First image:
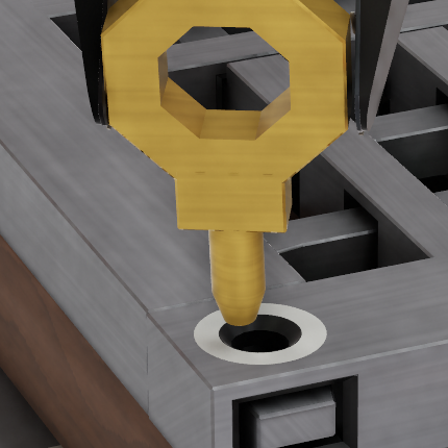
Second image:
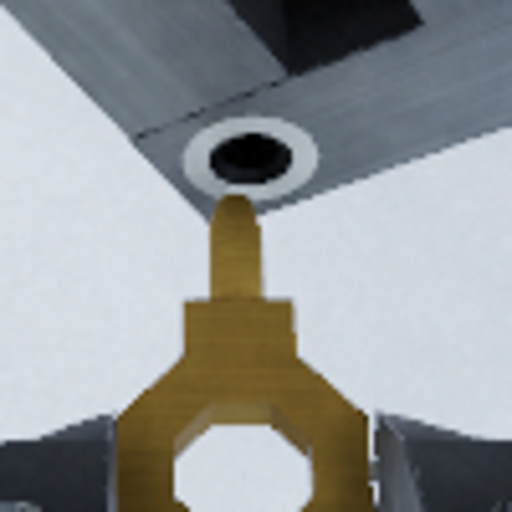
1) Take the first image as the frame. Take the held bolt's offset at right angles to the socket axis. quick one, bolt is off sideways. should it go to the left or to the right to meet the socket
to the right

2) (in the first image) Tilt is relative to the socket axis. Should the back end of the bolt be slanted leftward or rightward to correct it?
It should be slanted rightward.

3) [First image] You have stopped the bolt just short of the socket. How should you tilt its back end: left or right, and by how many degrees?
Right, 2°

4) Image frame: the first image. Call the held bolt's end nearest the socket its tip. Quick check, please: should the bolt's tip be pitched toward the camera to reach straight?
Yes

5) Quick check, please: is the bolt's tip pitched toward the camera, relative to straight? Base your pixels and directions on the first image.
No

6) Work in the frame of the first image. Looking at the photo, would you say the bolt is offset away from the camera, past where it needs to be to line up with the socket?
No

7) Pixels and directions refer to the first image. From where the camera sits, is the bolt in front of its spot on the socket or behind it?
in front
